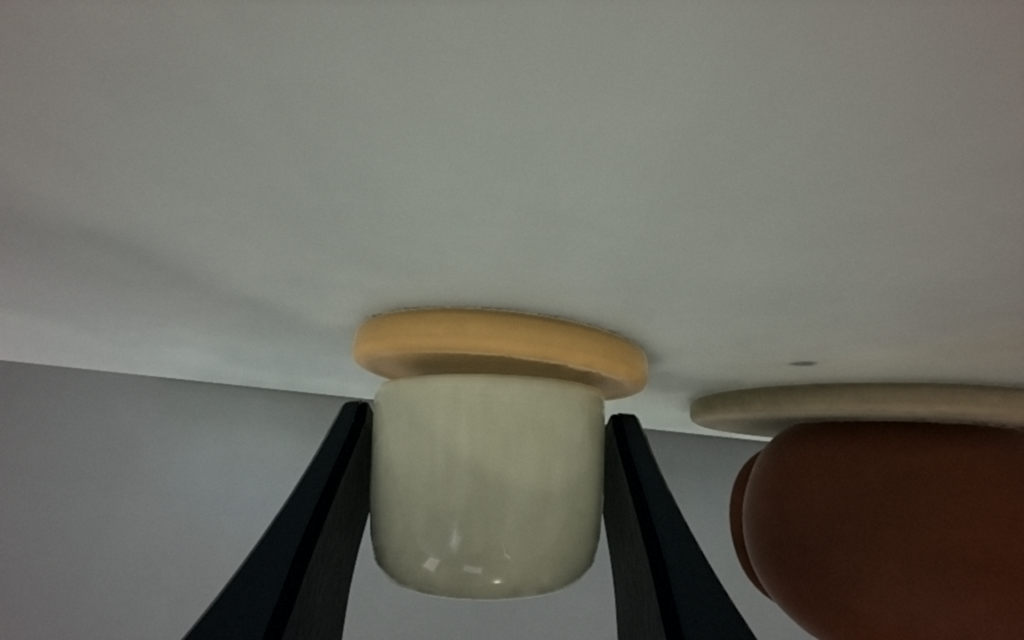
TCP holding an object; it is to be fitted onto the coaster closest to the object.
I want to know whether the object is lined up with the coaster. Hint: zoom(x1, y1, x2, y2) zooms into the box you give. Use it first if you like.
zoom(230, 80, 790, 640)
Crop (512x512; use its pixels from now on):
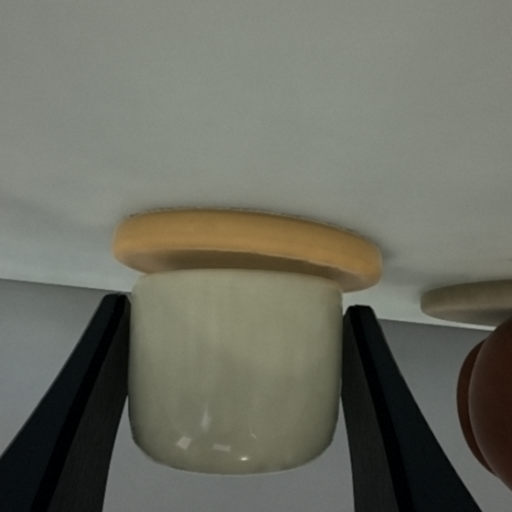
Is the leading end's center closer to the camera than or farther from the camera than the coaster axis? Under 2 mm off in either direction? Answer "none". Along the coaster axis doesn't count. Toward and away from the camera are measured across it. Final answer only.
closer
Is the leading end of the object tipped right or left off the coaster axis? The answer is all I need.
left
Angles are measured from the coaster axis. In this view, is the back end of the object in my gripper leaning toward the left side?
No
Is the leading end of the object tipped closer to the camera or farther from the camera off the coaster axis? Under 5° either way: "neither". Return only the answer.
neither
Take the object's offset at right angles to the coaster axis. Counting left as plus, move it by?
-1.6 mm
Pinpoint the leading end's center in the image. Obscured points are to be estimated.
(238, 285)
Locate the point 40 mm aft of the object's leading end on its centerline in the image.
(232, 450)
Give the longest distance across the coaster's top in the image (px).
271 px
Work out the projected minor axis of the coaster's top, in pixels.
47 px
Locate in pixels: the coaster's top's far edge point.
(243, 288)
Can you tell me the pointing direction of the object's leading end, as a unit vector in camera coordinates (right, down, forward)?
[0.03, -0.96, 0.29]
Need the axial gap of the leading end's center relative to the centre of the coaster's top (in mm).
4.3 mm
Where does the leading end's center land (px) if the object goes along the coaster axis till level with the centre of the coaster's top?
(240, 269)
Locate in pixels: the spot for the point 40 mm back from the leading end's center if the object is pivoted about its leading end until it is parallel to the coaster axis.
(221, 449)
